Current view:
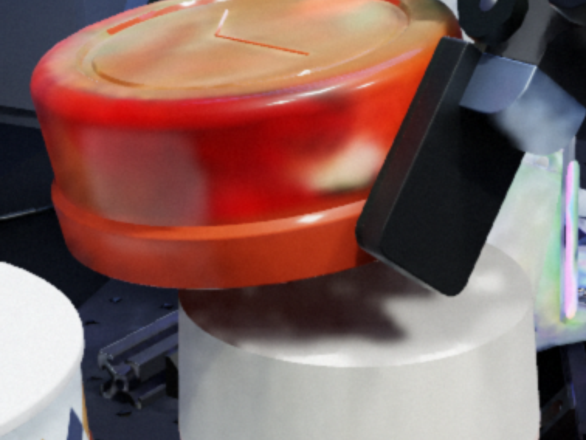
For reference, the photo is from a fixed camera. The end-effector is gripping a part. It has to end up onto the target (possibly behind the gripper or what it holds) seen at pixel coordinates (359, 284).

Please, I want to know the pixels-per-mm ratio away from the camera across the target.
2.4
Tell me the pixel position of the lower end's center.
(286, 197)
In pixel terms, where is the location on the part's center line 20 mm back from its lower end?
(262, 92)
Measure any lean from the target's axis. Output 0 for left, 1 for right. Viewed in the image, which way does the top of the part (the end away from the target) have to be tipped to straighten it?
1
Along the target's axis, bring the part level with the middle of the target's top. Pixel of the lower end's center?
(289, 262)
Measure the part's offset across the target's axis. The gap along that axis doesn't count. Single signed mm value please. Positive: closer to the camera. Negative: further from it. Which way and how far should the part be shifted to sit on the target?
10
